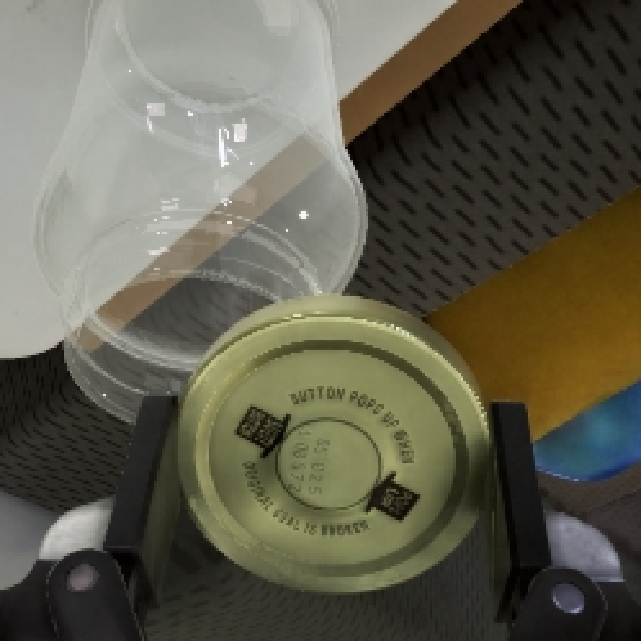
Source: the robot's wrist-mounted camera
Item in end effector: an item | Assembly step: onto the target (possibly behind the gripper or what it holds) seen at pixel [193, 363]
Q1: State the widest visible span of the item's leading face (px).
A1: 308
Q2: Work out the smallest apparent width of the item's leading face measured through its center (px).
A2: 270
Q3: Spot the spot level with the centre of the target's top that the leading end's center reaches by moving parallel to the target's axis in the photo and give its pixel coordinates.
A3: [325, 360]
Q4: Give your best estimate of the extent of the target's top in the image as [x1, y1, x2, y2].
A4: [61, 268, 320, 437]
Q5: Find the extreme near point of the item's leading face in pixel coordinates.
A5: [348, 294]
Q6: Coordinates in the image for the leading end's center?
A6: [332, 440]
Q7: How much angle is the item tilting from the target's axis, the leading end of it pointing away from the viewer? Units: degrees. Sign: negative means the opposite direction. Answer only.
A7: 25.9
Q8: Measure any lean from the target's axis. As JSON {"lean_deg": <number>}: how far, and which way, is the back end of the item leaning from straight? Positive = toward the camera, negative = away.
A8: {"lean_deg": 25.9}
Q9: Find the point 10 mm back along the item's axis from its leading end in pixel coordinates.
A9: [329, 464]
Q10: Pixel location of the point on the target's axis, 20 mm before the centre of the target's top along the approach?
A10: [189, 434]
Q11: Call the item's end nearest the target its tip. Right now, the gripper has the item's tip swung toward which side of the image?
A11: Right
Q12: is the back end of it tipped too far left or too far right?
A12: left
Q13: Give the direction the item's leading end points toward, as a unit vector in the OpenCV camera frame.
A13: [0.08, -0.40, 0.91]
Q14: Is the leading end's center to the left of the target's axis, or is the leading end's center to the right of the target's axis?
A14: Right
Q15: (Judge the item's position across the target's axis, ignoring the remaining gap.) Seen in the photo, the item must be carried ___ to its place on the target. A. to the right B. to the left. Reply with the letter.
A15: B
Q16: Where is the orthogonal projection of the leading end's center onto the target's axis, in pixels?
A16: [188, 445]
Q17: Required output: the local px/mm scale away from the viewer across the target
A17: 2.8
